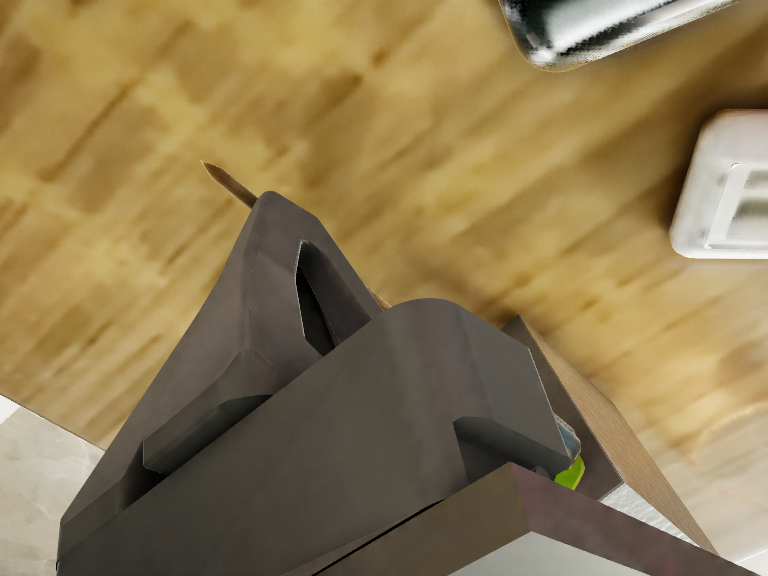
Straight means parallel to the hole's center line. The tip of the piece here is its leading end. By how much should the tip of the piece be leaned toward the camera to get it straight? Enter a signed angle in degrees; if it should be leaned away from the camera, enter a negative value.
-4.4°

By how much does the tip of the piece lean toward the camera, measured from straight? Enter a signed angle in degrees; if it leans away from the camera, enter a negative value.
4.4°

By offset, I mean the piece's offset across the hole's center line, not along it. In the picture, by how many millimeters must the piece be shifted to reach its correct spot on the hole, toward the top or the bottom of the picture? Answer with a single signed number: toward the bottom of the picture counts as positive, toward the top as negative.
+7 mm

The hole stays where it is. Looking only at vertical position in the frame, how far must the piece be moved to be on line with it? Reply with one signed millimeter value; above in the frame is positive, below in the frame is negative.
-7 mm

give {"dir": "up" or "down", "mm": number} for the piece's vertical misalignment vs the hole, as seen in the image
{"dir": "up", "mm": 7}

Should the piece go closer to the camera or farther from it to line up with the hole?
Farther

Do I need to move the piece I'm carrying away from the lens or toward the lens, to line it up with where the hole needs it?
I need to move it away from the lens.
